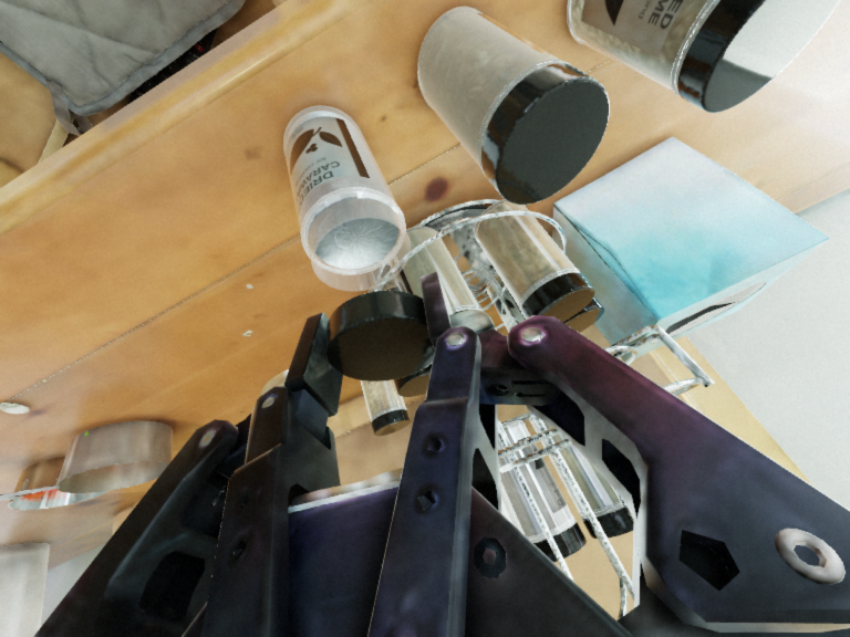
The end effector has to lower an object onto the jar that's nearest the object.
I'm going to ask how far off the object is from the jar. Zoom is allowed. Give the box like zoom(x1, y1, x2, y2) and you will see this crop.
zoom(270, 150, 510, 390)
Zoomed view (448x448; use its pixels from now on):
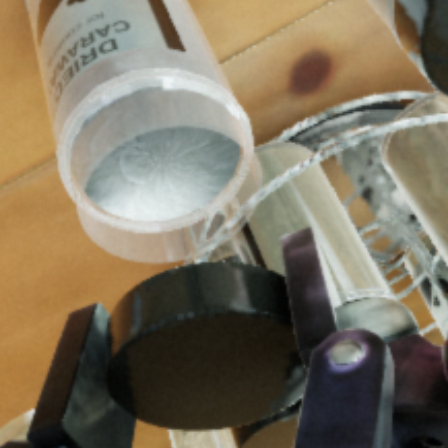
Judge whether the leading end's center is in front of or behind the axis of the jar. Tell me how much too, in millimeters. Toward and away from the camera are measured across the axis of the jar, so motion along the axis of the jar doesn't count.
behind, 16.7 mm
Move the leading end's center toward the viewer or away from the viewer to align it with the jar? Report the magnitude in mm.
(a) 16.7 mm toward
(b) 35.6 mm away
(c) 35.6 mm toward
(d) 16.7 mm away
a
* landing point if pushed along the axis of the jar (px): (184, 250)
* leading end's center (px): (212, 332)
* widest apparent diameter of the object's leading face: 206 px
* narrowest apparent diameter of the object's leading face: 125 px
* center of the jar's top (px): (174, 200)
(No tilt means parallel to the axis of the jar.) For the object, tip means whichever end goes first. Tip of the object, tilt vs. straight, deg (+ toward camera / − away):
-6°
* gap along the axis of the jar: 24.2 mm
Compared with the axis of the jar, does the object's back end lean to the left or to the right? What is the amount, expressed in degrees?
left, 9°
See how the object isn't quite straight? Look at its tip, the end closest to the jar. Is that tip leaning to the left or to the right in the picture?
Right
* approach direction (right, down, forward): [-0.34, -0.79, 0.51]
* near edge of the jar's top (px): (149, 125)
